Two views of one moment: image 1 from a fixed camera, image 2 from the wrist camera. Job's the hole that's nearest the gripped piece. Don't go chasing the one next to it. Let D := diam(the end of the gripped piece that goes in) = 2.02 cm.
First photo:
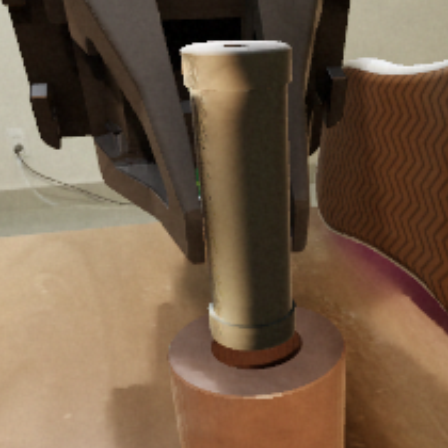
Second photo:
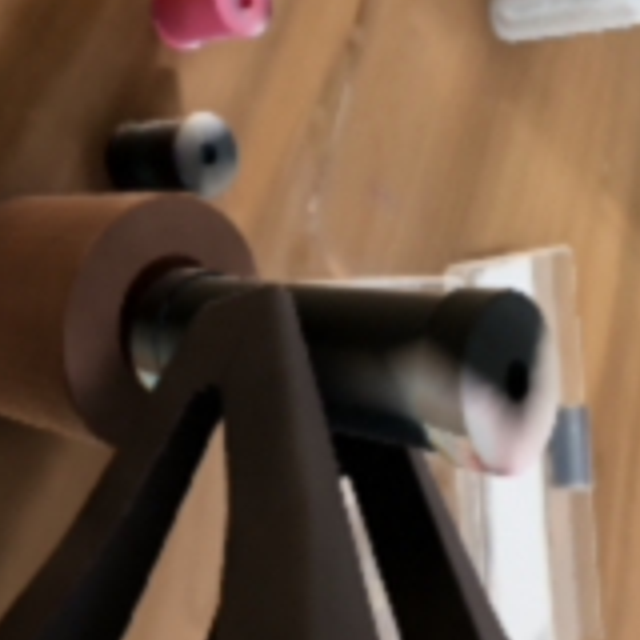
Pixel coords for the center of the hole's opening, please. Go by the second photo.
[172, 321]
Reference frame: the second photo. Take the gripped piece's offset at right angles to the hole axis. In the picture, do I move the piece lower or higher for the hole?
Move it higher in the picture.
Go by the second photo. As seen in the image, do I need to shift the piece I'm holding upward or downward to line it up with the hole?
upward
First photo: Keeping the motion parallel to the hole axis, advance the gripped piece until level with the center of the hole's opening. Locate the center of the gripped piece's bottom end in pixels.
[254, 340]
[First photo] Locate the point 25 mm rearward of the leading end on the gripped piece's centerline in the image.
[247, 231]
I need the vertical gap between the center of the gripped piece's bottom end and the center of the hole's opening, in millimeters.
3
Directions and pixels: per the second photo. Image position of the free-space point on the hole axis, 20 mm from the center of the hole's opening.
[254, 332]
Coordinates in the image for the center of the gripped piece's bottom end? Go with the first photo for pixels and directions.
[253, 330]
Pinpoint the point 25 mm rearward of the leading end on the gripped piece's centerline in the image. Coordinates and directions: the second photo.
[288, 348]
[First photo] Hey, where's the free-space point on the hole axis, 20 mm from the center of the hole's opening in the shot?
[251, 267]
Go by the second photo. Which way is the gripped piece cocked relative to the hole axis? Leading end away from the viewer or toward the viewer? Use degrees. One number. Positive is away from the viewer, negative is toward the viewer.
0
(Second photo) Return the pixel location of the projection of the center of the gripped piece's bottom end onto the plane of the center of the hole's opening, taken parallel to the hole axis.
[169, 331]
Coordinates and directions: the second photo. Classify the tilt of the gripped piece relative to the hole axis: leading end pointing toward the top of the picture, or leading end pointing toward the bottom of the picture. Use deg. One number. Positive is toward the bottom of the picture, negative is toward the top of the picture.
0
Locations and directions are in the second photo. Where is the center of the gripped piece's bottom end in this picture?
[180, 332]
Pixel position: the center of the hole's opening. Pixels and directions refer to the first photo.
[256, 343]
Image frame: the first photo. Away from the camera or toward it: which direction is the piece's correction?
Toward the camera.
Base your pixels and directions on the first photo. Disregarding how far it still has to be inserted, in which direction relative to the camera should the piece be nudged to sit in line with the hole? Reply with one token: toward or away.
toward
